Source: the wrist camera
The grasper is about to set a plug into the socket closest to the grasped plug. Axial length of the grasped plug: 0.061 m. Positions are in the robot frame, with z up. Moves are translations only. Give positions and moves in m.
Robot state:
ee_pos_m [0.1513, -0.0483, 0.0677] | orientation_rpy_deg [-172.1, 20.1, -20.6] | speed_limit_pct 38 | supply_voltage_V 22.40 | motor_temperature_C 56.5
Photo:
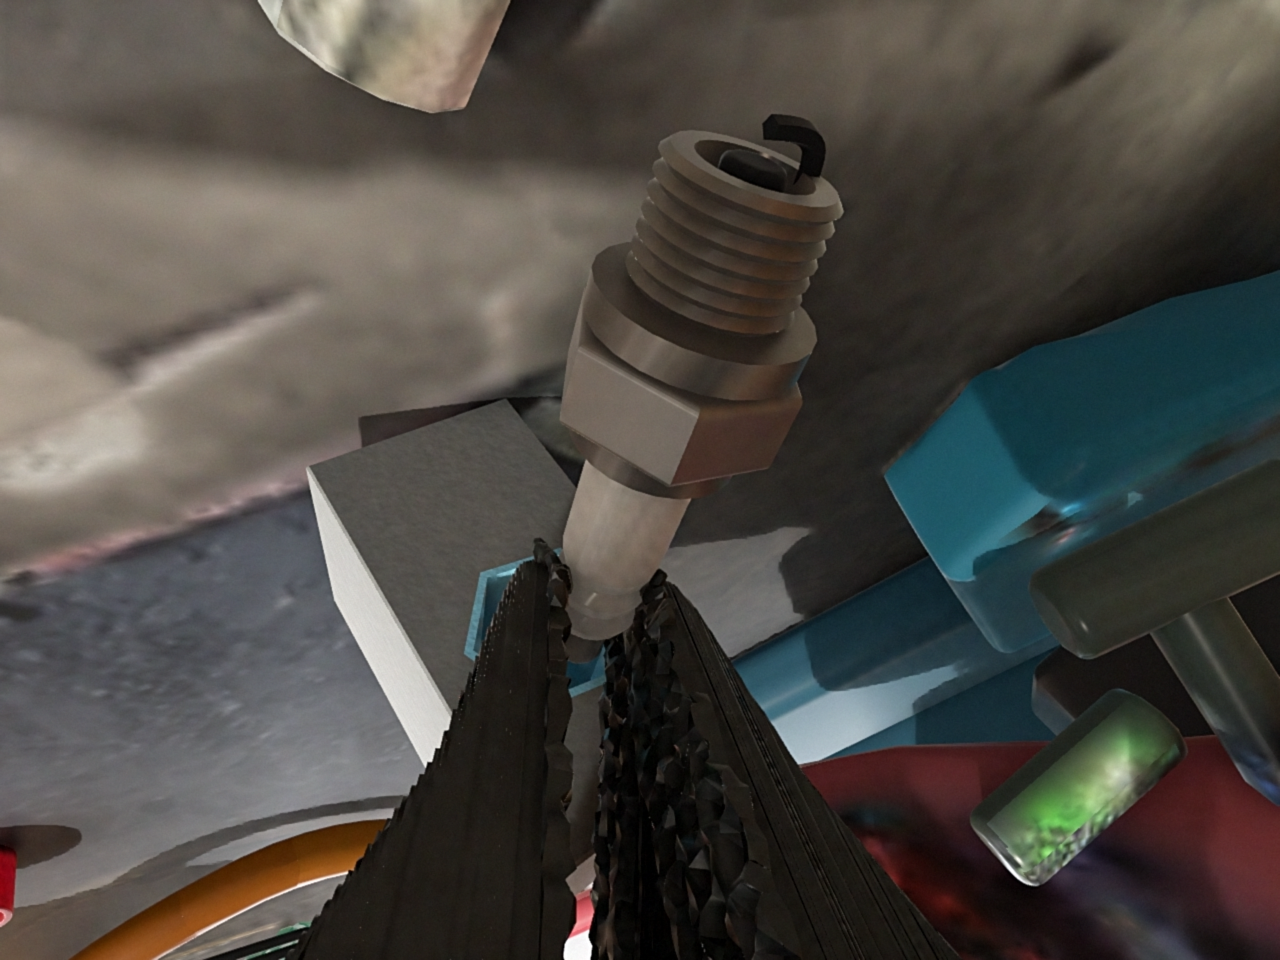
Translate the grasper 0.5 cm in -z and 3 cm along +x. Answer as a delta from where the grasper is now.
[0.0300, 0.0000, -0.0050]
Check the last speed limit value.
38%
